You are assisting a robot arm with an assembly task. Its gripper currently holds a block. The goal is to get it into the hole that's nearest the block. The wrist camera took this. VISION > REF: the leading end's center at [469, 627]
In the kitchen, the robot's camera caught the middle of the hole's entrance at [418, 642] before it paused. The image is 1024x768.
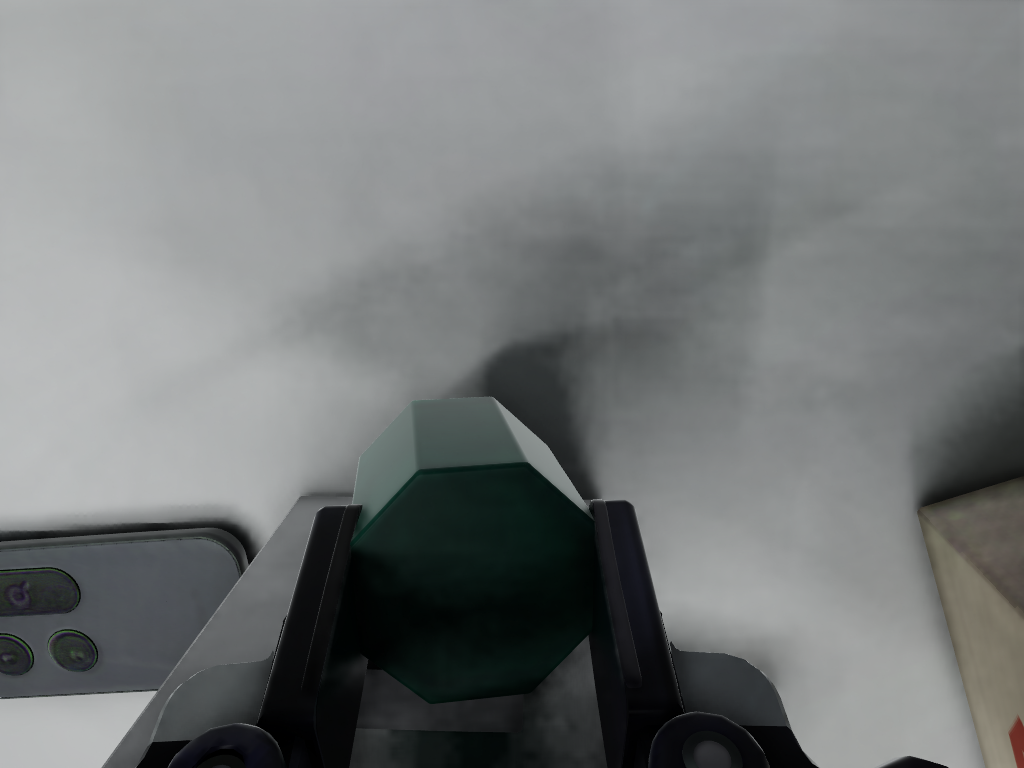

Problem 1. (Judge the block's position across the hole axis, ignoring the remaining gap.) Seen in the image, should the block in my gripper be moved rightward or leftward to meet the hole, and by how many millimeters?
Leftward, 9.1 mm

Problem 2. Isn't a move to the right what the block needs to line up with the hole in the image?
No

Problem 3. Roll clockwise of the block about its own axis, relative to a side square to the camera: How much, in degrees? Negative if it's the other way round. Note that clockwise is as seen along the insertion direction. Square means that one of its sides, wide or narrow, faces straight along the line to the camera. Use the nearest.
-3.5

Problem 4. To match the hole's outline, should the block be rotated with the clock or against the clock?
with

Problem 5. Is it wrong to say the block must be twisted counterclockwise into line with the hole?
Yes

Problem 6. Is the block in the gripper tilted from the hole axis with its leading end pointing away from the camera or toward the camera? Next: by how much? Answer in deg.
3.3° toward

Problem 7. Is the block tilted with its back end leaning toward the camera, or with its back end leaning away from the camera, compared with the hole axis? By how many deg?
3.3° away

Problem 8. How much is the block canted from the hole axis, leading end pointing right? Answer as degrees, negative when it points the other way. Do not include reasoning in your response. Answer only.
0.2

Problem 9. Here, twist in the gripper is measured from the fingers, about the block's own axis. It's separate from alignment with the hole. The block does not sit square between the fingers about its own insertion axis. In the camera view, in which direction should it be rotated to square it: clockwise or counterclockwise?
Clockwise

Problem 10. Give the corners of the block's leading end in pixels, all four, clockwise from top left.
[416, 576], [505, 568], [539, 694], [420, 708]

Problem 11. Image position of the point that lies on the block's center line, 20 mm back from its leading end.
[465, 523]

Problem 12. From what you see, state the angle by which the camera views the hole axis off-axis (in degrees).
53.7

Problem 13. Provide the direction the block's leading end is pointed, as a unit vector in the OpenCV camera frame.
[0.02, 0.97, 0.25]

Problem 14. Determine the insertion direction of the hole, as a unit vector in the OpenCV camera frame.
[0.01, 0.95, 0.30]

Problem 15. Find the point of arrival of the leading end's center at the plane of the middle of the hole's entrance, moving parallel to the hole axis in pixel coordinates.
[470, 640]

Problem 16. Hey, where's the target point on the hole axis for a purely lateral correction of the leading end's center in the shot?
[418, 630]

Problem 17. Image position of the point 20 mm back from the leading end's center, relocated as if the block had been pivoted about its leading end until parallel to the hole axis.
[466, 526]
